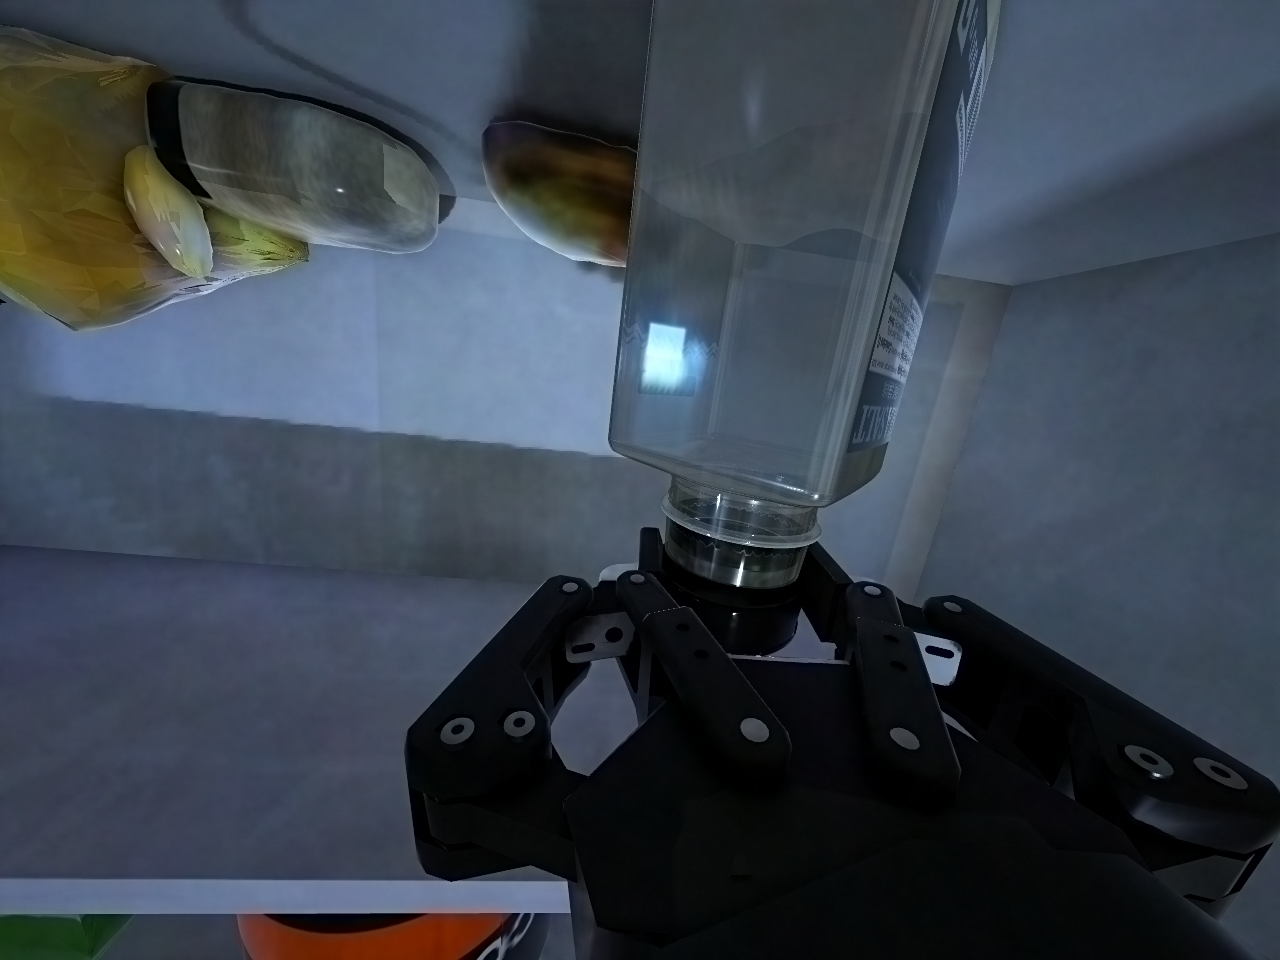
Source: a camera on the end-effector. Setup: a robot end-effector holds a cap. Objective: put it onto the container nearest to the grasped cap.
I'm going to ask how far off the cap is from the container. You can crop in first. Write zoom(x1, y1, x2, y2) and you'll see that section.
zoom(620, 460, 850, 690)
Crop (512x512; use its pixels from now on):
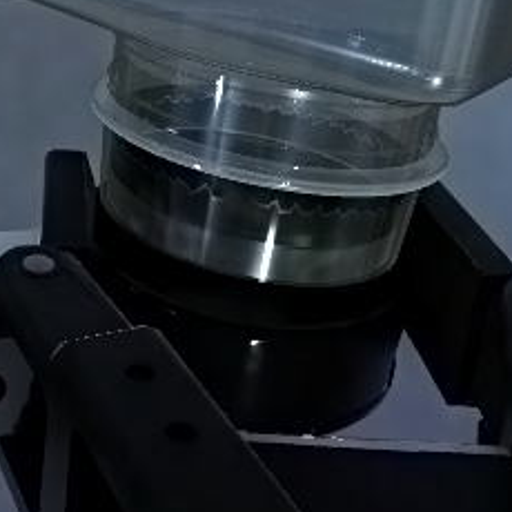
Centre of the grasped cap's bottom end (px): (242, 231)
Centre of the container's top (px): (244, 211)
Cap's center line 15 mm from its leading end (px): (229, 309)
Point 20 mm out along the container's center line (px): (224, 319)
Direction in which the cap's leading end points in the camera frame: [0.08, -0.95, -0.31]
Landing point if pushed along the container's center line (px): (246, 212)

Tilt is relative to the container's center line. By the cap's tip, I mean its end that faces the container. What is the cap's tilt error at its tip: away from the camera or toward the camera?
The tip is off by 4° toward the camera.

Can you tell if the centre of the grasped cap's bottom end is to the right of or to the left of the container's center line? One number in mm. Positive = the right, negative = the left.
0
